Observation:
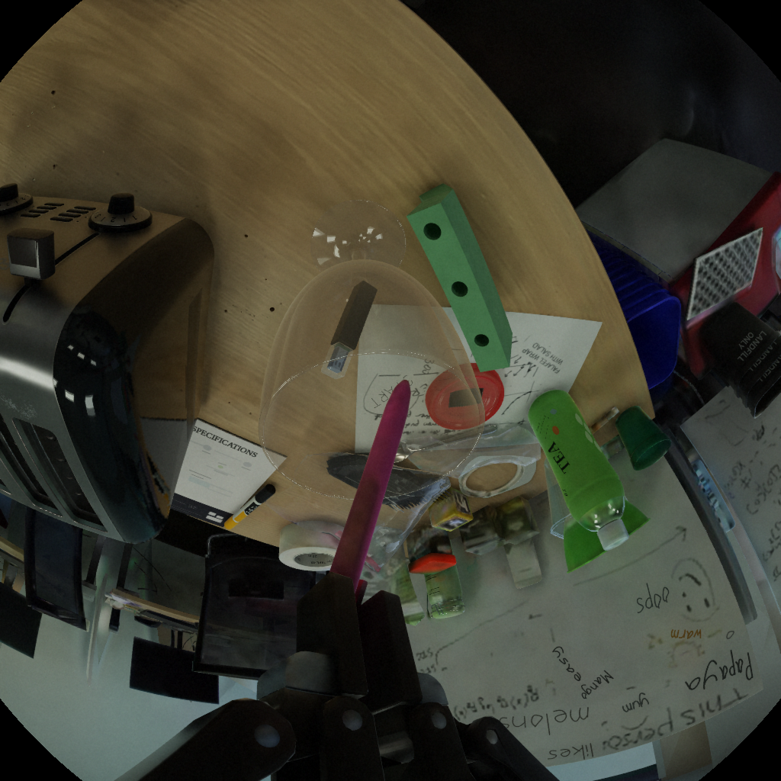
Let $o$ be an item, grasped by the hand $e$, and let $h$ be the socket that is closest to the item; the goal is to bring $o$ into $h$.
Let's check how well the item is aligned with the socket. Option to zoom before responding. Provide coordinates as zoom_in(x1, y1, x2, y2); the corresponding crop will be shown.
zoom_in(290, 250, 570, 530)
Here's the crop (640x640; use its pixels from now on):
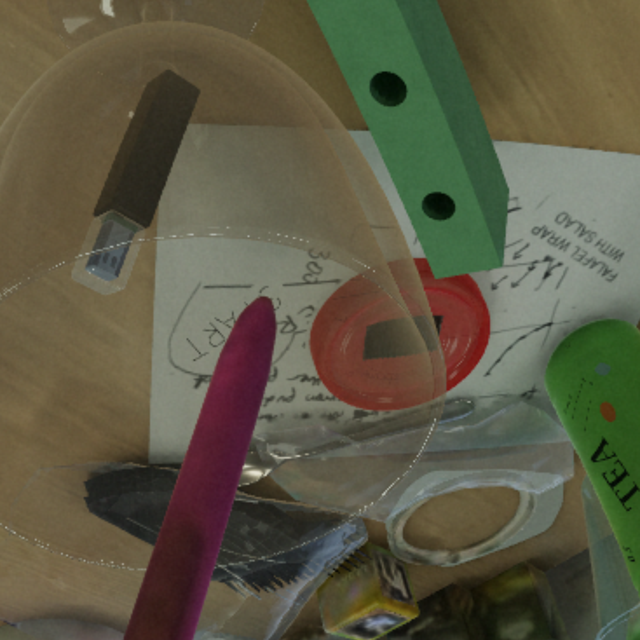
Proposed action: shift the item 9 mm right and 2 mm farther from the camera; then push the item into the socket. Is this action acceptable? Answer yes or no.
No. Swing the item's back end 5 degrees left, pivoting on its leading end. Then make that move, and guide it straight in.
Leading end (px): [265, 298]
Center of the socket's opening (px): [388, 89]
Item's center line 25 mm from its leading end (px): [234, 399]
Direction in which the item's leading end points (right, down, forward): [0.25, -0.73, 0.64]
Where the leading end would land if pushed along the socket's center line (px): [362, 72]
